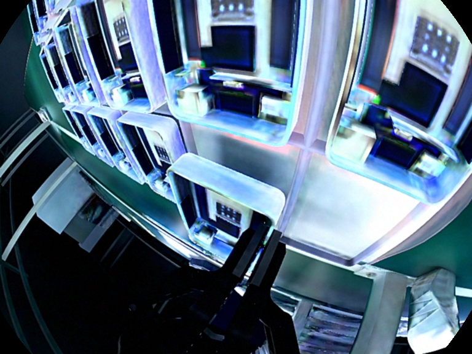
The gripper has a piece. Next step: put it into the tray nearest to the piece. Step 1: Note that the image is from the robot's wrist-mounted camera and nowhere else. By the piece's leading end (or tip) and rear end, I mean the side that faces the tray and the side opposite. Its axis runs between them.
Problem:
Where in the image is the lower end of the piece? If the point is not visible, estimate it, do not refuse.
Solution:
(229, 216)

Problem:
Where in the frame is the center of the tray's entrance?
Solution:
(237, 191)

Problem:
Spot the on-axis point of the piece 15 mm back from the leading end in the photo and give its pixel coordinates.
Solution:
(219, 231)

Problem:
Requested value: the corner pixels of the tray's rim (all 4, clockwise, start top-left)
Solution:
(180, 117), (303, 149), (276, 239), (208, 210)

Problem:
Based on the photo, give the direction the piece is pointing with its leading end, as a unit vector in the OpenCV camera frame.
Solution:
[0.46, -0.64, 0.61]

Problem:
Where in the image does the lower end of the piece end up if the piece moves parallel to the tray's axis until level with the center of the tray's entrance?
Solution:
(241, 197)

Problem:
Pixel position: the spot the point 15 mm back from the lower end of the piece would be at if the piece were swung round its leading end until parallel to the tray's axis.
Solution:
(219, 231)

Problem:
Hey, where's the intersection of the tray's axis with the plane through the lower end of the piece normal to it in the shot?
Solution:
(225, 210)

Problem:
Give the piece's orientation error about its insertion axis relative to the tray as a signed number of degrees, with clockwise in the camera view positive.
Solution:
5°

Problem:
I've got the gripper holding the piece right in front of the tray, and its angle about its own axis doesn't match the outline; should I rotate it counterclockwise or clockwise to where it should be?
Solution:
Rotate it 5° counterclockwise.

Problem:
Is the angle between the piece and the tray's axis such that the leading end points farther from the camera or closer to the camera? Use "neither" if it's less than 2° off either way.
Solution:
Farther

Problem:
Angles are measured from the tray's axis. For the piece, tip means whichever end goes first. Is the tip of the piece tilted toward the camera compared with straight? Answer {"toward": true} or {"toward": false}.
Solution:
{"toward": false}

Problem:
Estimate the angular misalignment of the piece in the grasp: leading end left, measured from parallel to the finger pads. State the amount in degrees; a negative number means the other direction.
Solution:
0

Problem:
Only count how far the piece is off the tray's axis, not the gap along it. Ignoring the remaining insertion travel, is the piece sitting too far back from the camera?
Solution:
Yes.

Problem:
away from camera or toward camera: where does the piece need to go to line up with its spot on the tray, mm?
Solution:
toward camera, 5 mm
